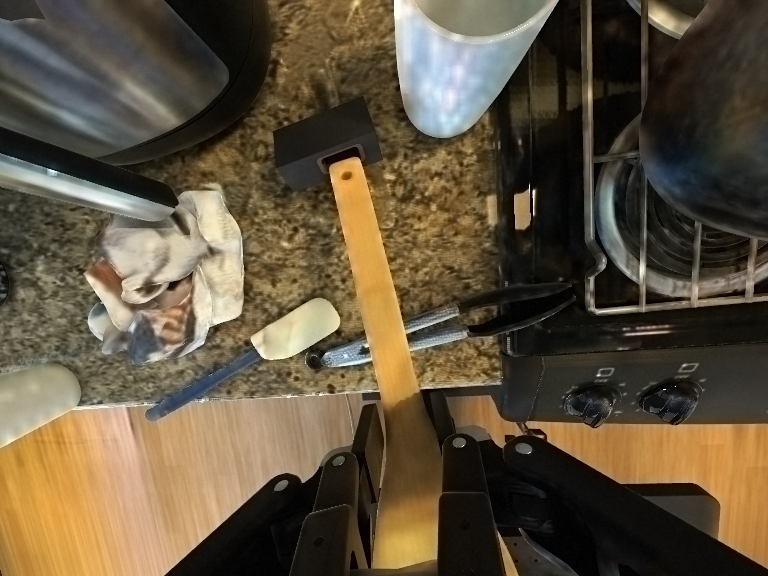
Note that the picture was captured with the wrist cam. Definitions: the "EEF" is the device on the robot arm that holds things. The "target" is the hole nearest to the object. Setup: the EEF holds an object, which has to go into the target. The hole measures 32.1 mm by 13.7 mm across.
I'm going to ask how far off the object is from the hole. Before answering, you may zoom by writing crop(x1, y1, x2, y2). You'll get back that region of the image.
crop(270, 120, 400, 250)
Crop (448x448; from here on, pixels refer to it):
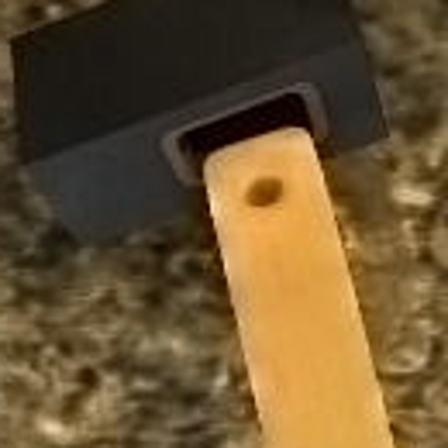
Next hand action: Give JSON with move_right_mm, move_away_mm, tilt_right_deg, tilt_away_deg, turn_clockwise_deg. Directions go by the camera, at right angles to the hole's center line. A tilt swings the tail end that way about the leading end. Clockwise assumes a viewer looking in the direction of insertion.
{"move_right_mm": -1.7, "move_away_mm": -0.3, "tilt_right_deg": 0, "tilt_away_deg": -1, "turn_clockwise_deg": -2}
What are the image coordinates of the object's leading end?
(256, 148)
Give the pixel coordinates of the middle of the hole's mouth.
(246, 137)
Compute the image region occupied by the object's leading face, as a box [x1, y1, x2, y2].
[207, 122, 304, 174]
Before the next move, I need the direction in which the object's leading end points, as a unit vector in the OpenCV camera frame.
[-0.23, -0.88, 0.41]
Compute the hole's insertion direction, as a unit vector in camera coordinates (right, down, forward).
[-0.23, -0.87, 0.43]
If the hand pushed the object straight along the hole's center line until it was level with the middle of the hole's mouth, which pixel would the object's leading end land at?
(253, 136)
